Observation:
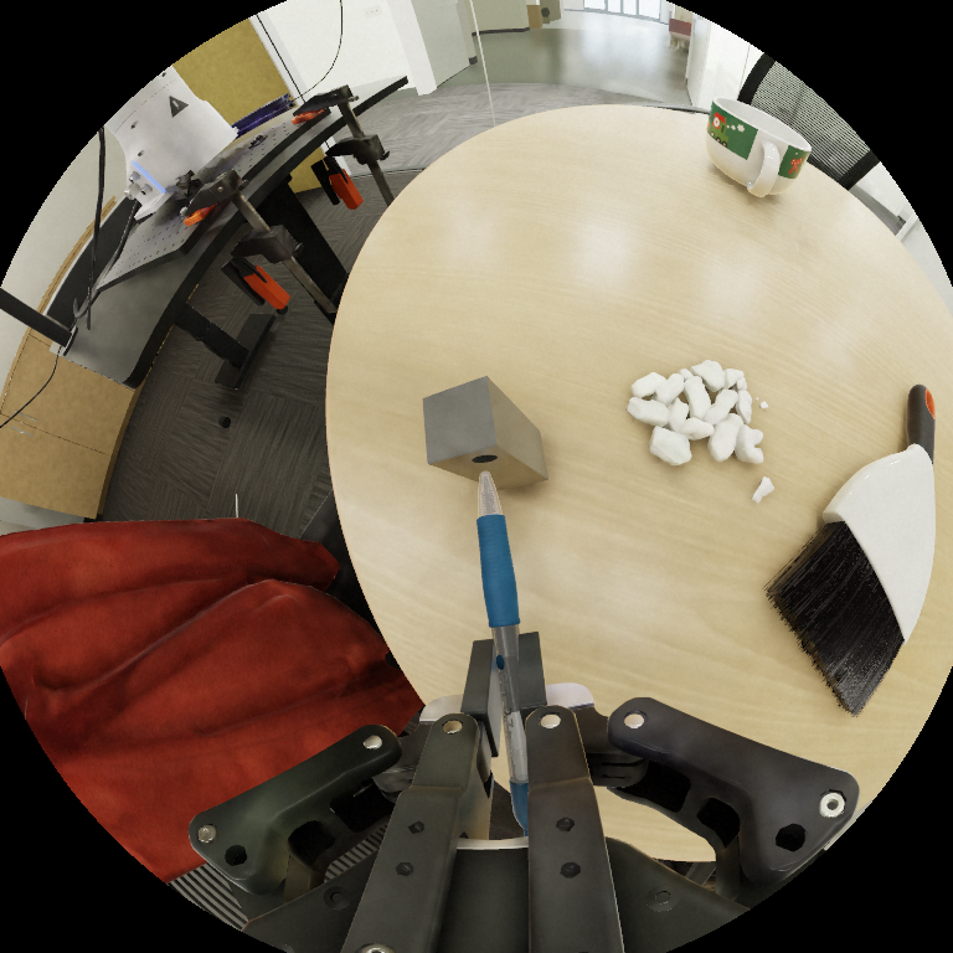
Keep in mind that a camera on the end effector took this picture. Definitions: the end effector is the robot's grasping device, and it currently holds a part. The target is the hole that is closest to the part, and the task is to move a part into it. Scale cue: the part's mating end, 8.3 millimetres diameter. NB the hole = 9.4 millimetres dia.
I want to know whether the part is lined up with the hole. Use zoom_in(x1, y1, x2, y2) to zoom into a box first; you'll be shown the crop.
zoom_in(400, 440, 530, 570)
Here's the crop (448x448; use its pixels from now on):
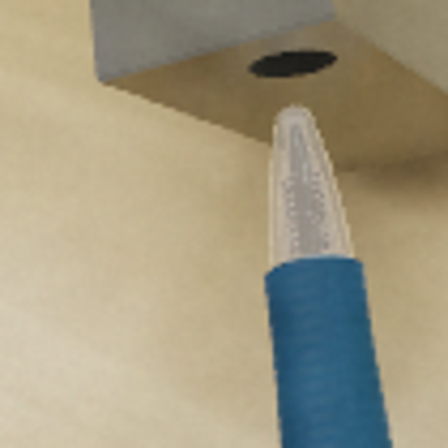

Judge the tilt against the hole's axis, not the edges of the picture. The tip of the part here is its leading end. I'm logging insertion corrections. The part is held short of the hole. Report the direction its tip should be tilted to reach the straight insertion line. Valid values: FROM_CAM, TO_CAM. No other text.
TO_CAM

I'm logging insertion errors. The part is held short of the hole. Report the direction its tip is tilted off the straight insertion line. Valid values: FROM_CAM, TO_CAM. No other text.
FROM_CAM

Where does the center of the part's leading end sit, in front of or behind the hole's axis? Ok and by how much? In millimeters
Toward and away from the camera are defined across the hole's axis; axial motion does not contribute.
8.3 mm behind

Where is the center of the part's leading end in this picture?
(292, 112)

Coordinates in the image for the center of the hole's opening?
(292, 64)

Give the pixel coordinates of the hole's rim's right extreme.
(336, 58)

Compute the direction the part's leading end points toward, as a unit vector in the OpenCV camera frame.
[-0.12, -0.91, 0.40]

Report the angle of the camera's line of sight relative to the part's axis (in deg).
65.8

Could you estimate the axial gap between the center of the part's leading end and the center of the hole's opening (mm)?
3.0

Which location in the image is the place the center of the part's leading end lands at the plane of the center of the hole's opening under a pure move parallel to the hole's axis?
(289, 86)

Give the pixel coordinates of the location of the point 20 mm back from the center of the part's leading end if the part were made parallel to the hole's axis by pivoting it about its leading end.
(315, 290)

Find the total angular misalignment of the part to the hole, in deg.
9.8
